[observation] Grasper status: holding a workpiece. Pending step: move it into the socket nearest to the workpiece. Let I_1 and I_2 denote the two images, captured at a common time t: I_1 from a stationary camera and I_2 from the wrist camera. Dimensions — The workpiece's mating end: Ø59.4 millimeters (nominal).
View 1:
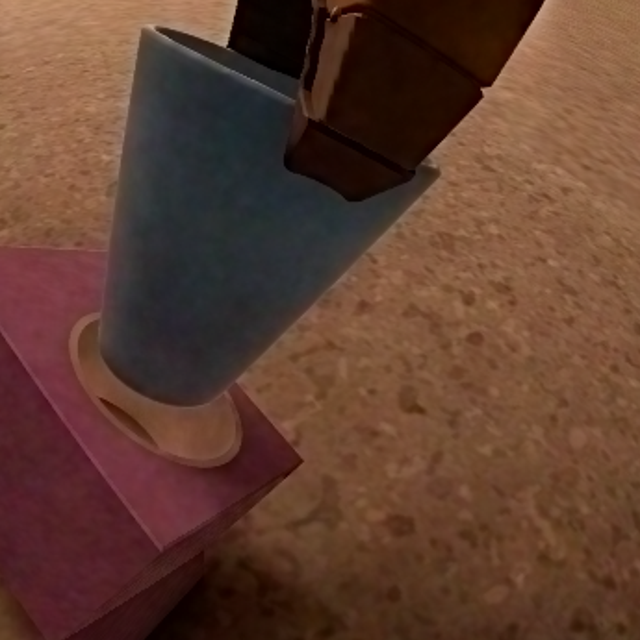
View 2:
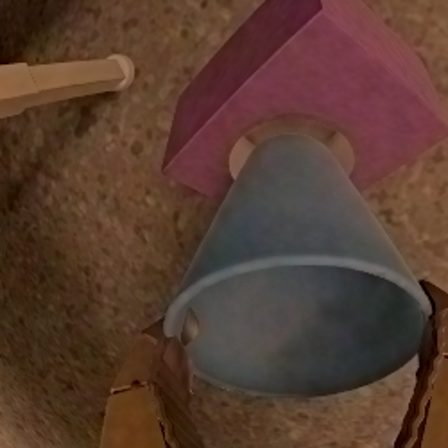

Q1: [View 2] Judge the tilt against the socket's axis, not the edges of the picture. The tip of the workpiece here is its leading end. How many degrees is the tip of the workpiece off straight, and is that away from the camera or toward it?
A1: 12.2°, away from the camera
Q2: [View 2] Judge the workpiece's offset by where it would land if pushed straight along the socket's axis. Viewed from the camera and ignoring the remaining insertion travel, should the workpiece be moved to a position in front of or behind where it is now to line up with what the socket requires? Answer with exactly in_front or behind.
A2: behind
